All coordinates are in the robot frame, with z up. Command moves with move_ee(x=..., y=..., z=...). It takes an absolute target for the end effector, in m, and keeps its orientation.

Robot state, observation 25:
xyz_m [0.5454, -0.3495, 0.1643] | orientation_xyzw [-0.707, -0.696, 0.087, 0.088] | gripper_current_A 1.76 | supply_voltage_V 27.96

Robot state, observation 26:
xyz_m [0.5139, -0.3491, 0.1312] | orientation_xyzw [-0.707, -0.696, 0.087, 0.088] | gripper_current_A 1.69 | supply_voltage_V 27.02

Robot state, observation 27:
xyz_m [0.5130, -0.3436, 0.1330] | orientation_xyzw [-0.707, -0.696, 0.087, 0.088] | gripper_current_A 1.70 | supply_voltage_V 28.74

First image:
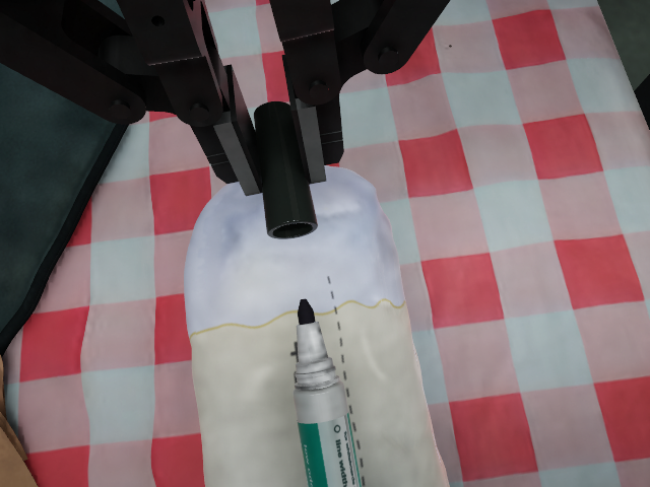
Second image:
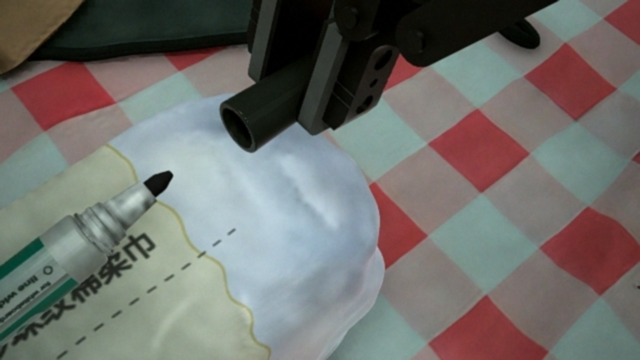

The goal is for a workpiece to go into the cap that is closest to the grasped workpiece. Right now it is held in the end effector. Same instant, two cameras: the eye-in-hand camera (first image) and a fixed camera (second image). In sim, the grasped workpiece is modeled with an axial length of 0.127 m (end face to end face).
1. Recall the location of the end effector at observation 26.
[0.5139, -0.3491, 0.1312]
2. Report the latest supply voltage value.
28.74 V
